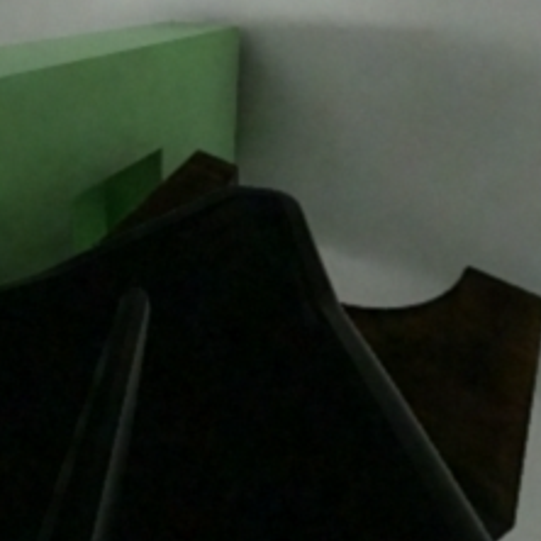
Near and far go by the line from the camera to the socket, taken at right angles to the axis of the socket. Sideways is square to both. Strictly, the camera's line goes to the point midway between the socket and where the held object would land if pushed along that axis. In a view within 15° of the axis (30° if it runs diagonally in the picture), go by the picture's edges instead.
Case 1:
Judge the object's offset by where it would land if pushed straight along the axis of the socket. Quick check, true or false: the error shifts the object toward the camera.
True
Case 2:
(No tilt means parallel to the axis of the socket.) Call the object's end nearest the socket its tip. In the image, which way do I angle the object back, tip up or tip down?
Tip down
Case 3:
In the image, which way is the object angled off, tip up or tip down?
Tip up
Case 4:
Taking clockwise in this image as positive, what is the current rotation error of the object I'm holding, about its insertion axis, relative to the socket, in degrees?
-18°
